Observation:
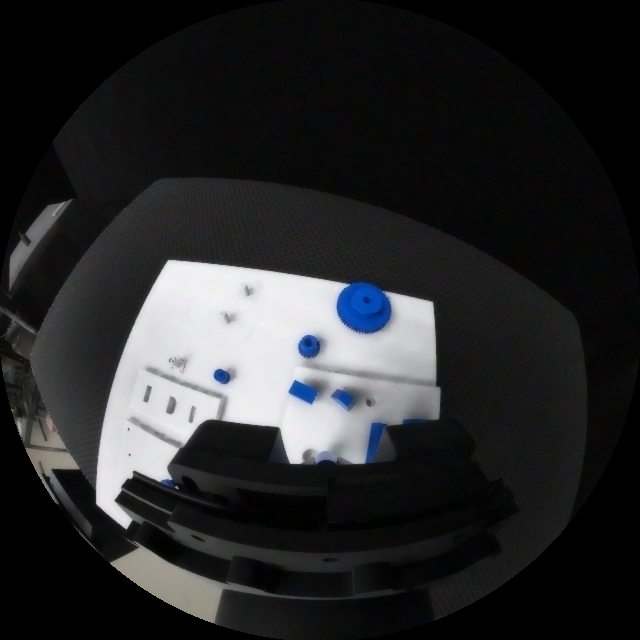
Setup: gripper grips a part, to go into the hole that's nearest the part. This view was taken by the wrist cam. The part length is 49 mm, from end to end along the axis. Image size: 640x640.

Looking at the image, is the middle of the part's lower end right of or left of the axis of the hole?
Right

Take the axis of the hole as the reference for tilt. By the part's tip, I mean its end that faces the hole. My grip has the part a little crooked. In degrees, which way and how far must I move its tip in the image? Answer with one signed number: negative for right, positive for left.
3°

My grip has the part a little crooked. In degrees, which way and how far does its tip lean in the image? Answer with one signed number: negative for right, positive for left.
-3°
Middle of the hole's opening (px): (311, 457)
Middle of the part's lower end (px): (325, 459)
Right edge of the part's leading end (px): (335, 459)
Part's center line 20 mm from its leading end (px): (325, 463)
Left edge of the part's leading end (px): (316, 459)
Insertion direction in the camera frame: [-0.05, 0.44, 0.90]
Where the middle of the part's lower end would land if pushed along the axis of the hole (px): (324, 457)
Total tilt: 4 deg
